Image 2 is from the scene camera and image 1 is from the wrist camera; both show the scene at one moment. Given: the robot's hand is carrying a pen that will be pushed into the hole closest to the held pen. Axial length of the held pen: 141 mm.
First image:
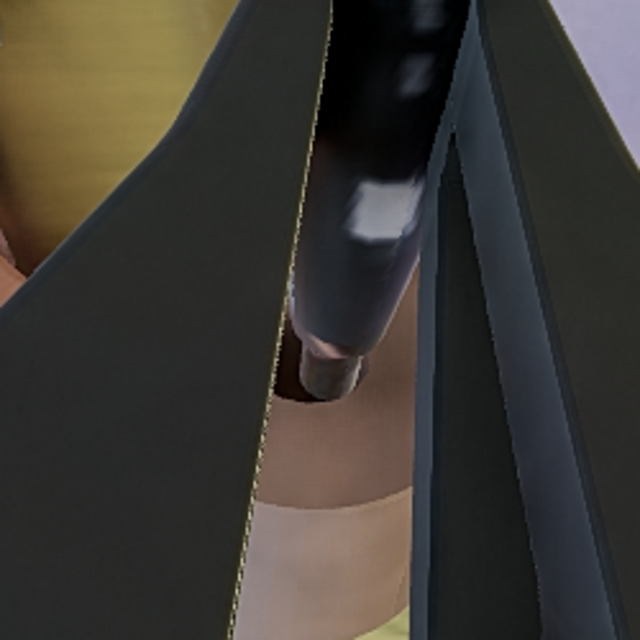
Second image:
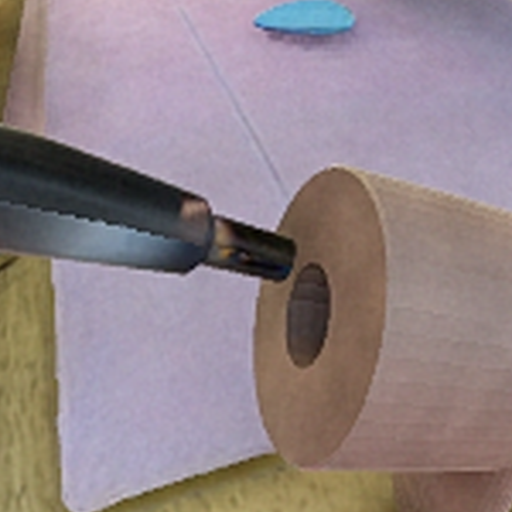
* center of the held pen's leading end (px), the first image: (328, 375)
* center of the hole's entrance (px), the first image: (305, 349)
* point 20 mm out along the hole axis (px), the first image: (323, 225)
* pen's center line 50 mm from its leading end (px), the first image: (386, 73)
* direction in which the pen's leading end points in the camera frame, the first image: [-0.04, 0.51, 0.86]
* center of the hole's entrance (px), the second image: (306, 315)
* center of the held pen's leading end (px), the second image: (284, 260)
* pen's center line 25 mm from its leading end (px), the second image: (74, 202)
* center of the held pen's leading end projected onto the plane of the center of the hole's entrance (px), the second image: (322, 266)
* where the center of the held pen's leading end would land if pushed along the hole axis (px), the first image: (323, 403)
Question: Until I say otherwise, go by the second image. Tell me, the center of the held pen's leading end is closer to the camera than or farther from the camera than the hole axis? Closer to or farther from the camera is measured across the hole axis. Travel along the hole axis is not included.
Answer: closer
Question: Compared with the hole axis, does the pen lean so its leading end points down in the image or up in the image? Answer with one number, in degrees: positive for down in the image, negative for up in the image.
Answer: 6
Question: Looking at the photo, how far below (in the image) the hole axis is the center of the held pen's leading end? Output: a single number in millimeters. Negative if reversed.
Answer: -6.1
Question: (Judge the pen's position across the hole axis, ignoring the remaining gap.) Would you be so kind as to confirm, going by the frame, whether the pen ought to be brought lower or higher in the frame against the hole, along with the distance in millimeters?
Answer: Lower, 6.1 mm
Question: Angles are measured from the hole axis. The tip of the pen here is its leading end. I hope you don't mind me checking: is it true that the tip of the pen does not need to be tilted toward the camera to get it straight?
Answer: No
